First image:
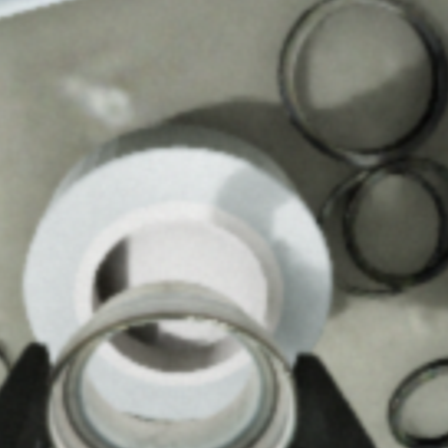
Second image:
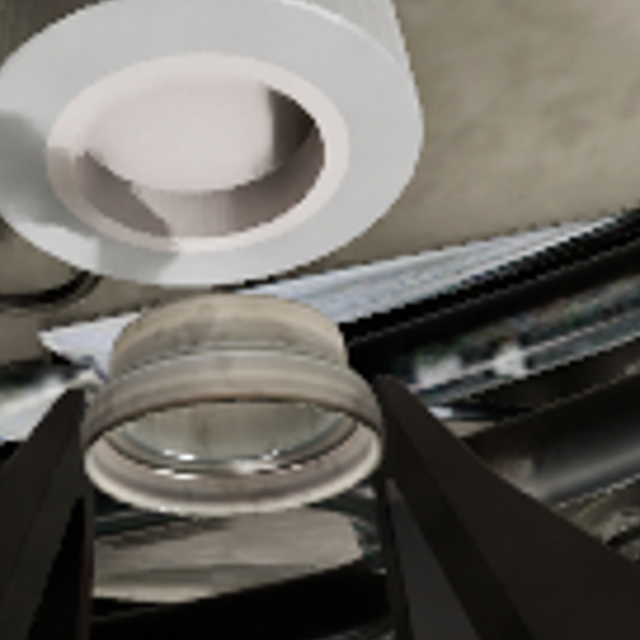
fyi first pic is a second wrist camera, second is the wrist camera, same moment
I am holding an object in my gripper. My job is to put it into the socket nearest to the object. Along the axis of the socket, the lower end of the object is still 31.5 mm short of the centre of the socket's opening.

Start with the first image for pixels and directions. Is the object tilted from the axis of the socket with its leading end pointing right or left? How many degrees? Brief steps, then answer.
Leading end at (169, 361)
10 mm back along its center line: (170, 395)
If it were straight, that would be at (170, 394)
The difference has a component of 0.6 px right
At about 5.9 px/mm, that's 0.6 / 5.9 = 0.1 mm
Its tail end leans asin(0.1 / 10) = 1° that way, so its leading end points left
Answer: 1° left
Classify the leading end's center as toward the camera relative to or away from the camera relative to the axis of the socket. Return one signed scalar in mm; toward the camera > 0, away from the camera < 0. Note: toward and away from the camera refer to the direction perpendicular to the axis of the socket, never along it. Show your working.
The first image: leading end at (169, 361), socket at (179, 301)
The second image: leading end at (227, 354), socket at (198, 164)
Let g be the gap along the axis, d the offset away from the first image's camera, and s the offset to the right in the first image
s ≈ -2.3 mm
In the first image it looks 10.8 mm out along the axis: 0.49 g + 0.87 d + 0.01 s = 10.8
In the second image it looks 27.4 mm out along the axis: 0.77 g - 0.64 d + 0.06 s = 27.4
Solving: g = 31.4 mm, d = -5.2 mm
Answer: 5.2
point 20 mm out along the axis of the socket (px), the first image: (181, 349)
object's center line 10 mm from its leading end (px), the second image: (230, 416)
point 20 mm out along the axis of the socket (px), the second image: (203, 270)
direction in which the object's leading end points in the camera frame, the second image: [-0.05, -0.75, 0.66]
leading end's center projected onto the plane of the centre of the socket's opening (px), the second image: (215, 183)
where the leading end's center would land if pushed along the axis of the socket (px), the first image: (168, 281)
